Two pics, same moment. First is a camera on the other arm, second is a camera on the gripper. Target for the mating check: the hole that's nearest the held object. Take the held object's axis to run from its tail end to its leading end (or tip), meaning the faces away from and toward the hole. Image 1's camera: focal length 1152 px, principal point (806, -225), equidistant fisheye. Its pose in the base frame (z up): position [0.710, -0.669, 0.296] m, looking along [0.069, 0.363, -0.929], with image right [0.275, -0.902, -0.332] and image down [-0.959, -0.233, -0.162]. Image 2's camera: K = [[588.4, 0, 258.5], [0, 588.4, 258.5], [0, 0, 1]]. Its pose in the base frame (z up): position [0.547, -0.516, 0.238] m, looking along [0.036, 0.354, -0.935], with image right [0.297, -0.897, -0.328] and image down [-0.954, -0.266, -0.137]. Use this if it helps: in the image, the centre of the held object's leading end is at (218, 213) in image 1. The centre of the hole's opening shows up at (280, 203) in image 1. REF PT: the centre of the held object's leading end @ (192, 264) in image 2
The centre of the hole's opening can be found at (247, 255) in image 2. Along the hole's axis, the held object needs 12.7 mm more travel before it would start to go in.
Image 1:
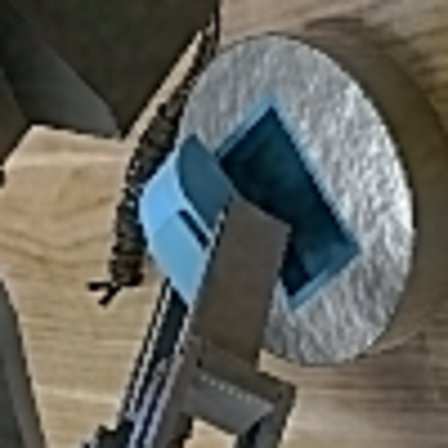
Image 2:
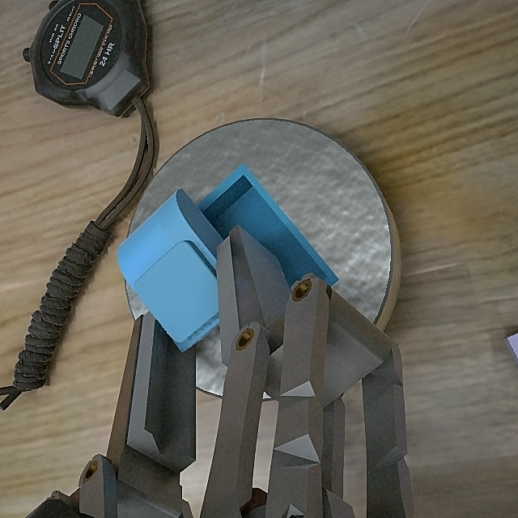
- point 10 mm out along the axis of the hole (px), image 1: (258, 206)
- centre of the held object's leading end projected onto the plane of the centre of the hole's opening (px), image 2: (206, 268)
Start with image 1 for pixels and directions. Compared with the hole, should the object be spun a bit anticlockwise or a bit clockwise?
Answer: anticlockwise
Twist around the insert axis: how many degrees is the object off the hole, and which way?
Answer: 2.4°, clockwise
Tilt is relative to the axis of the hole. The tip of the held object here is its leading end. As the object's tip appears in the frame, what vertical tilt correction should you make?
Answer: Tip tilted down
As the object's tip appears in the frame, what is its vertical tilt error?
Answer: Tip tilted up
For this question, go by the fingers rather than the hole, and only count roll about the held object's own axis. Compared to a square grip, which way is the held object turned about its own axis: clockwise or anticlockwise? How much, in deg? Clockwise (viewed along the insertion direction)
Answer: 1.7° clockwise
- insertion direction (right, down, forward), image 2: [0.33, 0.14, 0.93]
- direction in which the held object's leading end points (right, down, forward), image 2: [0.28, -0.13, 0.95]
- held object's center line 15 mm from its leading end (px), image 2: (176, 270)
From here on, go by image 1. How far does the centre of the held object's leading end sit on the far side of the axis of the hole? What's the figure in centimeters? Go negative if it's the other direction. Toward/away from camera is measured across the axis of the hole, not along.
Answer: 1.78
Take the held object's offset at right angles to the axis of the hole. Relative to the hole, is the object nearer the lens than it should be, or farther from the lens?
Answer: Farther
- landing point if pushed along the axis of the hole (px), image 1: (245, 208)
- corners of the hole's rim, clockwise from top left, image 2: (175, 236), (243, 174), (327, 276), (252, 340)
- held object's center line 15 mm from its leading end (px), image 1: (187, 231)
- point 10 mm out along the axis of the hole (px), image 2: (238, 251)
